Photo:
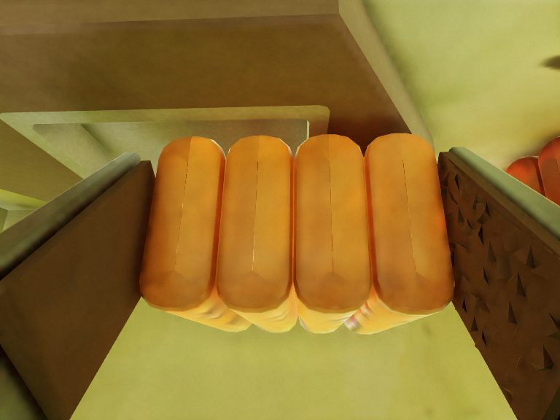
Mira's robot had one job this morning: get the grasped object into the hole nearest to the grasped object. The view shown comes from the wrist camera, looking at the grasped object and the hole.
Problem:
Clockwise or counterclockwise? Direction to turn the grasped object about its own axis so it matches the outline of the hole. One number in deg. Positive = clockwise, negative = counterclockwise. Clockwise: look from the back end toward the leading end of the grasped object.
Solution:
1
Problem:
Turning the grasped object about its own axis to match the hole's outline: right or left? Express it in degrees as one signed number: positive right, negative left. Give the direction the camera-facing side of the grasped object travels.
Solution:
1
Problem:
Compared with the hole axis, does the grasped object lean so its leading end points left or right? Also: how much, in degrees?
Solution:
1° right
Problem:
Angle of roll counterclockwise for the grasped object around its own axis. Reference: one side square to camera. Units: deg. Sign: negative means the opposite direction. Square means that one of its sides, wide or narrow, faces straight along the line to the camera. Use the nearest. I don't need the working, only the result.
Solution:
1
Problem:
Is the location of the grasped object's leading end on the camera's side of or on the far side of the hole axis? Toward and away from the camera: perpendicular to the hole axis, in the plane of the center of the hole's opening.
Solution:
camera's side
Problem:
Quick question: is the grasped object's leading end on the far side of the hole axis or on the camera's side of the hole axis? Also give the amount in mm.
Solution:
8.4 mm to the camera's side
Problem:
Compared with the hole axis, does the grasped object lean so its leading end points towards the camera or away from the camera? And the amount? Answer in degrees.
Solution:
3° away
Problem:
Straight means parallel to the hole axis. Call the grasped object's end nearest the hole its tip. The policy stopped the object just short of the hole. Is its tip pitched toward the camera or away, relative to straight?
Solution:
Its tip is pitched away from the camera.
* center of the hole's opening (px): (203, 182)
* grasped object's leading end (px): (296, 193)
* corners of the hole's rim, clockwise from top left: (26, 124), (309, 117), (305, 215), (147, 217)
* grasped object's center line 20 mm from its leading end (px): (296, 255)
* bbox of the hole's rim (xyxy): [26, 117, 309, 217]
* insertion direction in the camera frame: [0.01, -0.95, 0.32]
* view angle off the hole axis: 68°
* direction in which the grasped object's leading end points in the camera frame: [0.02, -0.93, 0.37]
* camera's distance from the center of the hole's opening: 12.7 cm
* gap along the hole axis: 5.8 mm
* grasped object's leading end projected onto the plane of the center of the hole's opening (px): (296, 176)
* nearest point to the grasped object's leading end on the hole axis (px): (202, 198)
